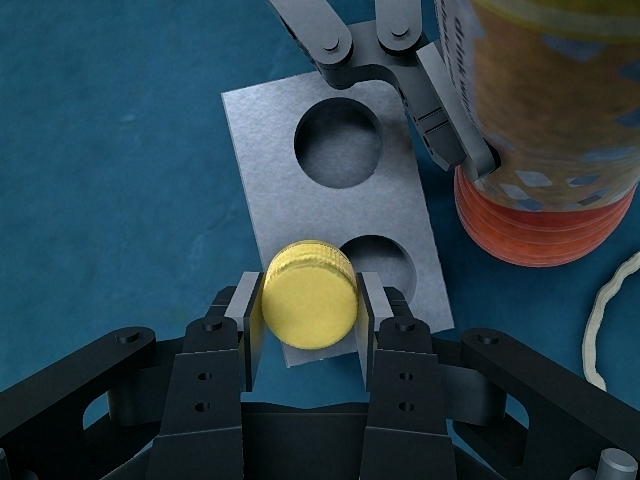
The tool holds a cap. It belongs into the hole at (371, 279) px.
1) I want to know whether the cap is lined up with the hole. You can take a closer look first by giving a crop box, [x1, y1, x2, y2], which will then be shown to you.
[150, 100, 500, 450]
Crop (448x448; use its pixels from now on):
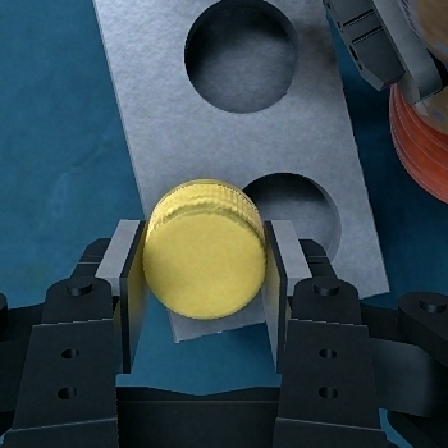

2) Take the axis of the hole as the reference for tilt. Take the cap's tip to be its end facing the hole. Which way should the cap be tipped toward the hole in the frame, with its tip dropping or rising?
dropping

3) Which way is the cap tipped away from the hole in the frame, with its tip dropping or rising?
rising

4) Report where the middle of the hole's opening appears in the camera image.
x=283, y=230

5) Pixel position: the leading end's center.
x=205, y=233

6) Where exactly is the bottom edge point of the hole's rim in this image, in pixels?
x=283, y=288

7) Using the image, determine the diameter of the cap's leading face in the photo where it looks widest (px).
114

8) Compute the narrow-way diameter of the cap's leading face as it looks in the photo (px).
106

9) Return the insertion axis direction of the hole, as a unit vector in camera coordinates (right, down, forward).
[-0.01, -0.02, 1.00]

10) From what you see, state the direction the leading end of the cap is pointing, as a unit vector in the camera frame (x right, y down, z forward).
[-0.01, -0.29, 0.96]

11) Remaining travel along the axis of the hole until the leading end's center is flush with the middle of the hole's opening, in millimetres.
Hard to tell from nearly end-on: probably 0 to 17 mm. A side view would settle it.

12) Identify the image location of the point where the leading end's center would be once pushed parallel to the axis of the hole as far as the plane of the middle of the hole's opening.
x=206, y=229

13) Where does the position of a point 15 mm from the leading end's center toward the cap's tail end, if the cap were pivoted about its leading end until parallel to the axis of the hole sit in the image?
x=205, y=240
